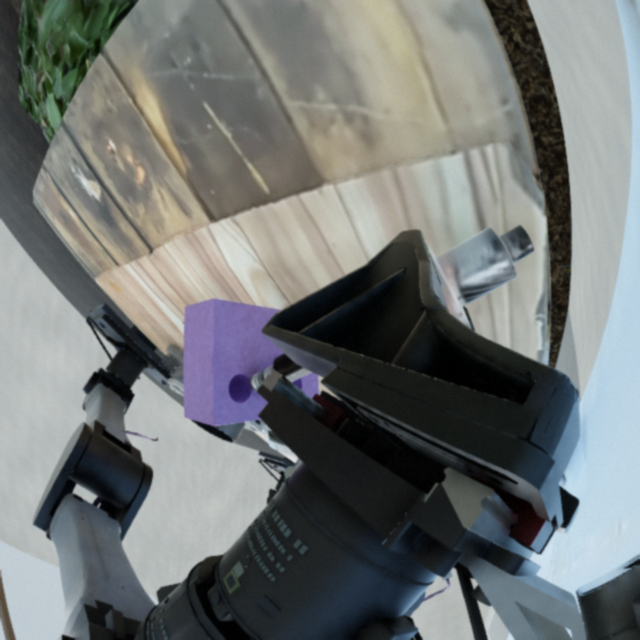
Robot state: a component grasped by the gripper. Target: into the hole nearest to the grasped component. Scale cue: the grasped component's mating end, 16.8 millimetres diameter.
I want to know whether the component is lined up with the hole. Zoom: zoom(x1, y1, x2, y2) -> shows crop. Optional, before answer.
zoom(210, 340, 310, 440)
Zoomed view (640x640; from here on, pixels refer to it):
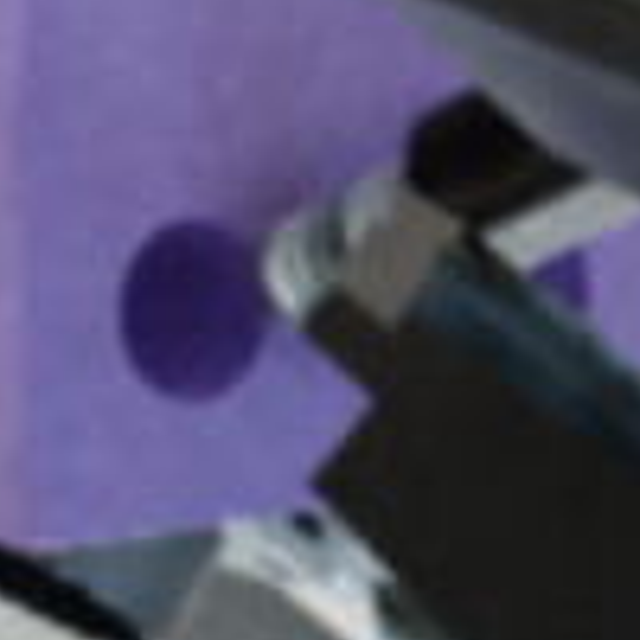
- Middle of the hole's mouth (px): (195, 311)
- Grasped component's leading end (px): (294, 280)
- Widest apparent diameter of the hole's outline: 187 px
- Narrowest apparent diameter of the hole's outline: 147 px
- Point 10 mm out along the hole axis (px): (261, 317)
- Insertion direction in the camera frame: [-0.78, 0.10, 0.61]
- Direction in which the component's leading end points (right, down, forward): [-0.78, 0.45, 0.43]
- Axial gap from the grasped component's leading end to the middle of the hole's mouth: 3 mm
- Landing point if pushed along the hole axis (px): (276, 279)
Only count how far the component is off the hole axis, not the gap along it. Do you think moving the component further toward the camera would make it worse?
No
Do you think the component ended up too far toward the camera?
No
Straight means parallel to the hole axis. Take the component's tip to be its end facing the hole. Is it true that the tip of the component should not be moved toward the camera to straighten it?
Yes
